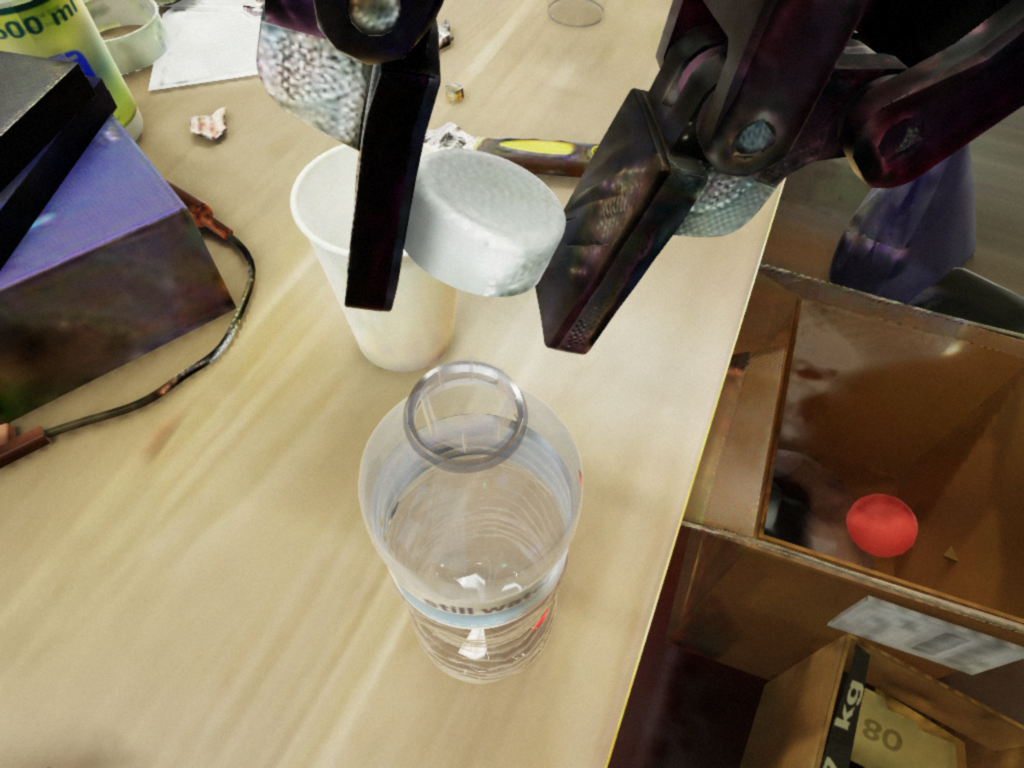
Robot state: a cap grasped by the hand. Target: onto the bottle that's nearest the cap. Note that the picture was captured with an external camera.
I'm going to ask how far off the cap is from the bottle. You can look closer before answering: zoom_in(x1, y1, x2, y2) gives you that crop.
zoom_in(290, 160, 630, 500)
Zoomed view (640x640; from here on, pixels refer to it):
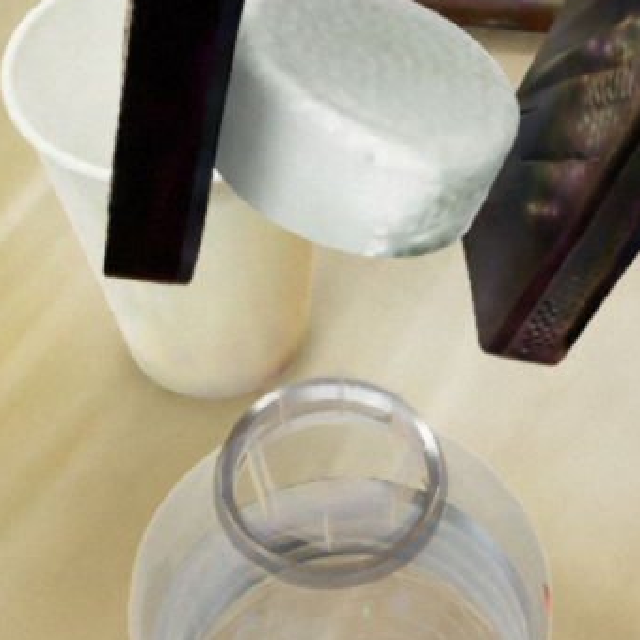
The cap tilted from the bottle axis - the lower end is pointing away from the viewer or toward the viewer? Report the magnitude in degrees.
8.8° toward
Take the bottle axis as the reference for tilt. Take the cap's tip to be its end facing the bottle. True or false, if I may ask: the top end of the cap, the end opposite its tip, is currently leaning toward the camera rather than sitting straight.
False
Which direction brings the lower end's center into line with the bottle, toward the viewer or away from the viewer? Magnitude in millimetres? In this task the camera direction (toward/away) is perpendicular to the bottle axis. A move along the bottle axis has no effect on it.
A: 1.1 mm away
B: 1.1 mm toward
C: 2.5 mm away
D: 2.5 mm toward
B
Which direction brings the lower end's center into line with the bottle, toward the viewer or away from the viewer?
Toward
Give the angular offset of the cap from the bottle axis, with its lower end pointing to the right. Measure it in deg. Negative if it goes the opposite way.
-18.2
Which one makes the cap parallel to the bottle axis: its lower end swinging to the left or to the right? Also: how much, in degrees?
18.2° right
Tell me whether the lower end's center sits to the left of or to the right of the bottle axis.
Right
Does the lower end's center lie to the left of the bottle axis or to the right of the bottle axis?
Right
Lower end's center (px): (343, 160)
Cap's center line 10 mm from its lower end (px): (376, 65)
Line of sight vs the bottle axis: 33.4°
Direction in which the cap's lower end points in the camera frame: [-0.32, 0.66, 0.68]
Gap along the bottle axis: 44.1 mm
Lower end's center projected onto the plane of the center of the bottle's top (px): (353, 431)
